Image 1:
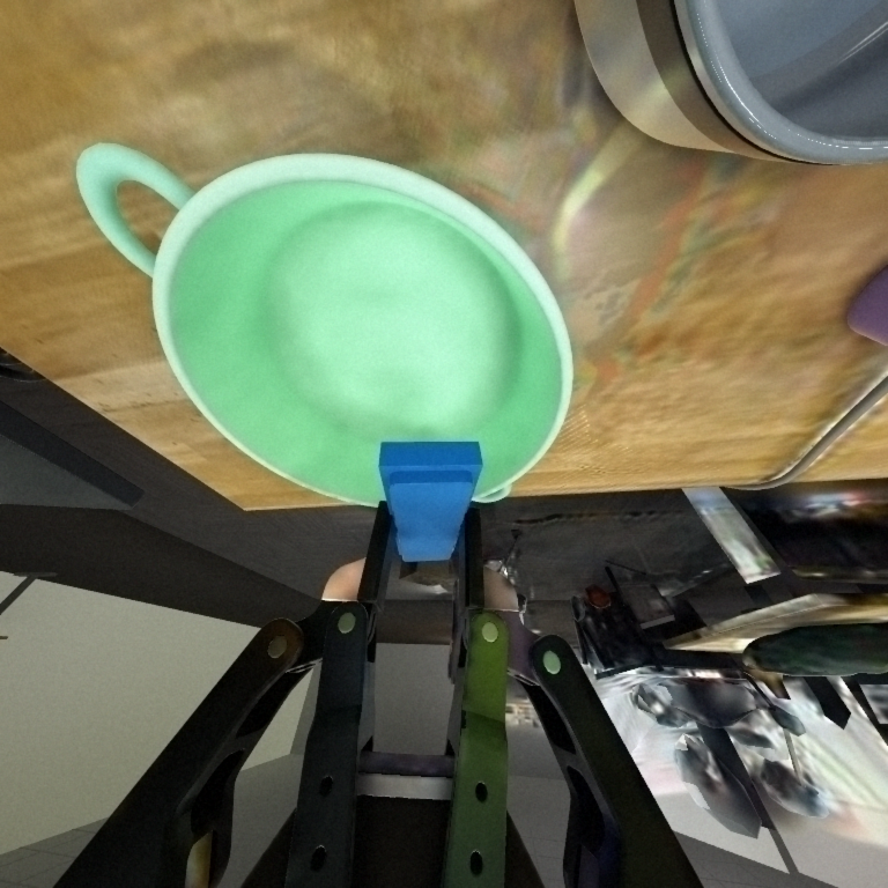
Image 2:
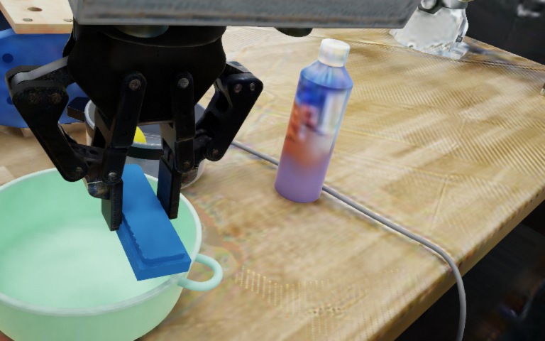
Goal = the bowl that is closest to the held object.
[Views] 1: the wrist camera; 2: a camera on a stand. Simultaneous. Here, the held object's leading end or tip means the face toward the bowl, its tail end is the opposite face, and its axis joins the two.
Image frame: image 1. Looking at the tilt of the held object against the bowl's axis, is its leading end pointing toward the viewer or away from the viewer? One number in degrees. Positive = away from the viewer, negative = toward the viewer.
-3
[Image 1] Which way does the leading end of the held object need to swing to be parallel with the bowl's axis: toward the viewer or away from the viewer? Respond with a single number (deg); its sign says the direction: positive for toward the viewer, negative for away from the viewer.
-3
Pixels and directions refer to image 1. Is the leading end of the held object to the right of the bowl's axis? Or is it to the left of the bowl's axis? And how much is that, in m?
right, 0.027 m
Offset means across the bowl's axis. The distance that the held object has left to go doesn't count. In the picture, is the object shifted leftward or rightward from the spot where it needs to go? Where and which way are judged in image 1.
It's shifted rightward.
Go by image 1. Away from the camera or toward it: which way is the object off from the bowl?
away
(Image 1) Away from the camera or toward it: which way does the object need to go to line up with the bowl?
toward
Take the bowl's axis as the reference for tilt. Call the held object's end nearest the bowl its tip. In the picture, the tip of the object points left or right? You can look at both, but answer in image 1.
left
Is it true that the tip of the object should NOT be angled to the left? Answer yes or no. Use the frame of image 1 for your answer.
yes
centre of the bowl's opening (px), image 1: (380, 422)
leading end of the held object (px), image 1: (427, 504)
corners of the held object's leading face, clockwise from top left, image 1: (380, 441), (479, 440), (451, 536), (399, 538)
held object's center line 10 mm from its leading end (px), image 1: (428, 525)
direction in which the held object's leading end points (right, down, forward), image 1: [-0.06, -0.79, 0.61]
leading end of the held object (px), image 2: (137, 222)
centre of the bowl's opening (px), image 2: (88, 224)
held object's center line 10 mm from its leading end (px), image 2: (140, 210)
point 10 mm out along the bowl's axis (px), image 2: (88, 213)
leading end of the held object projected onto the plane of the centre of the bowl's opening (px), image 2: (136, 246)
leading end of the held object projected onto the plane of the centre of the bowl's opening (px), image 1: (430, 469)
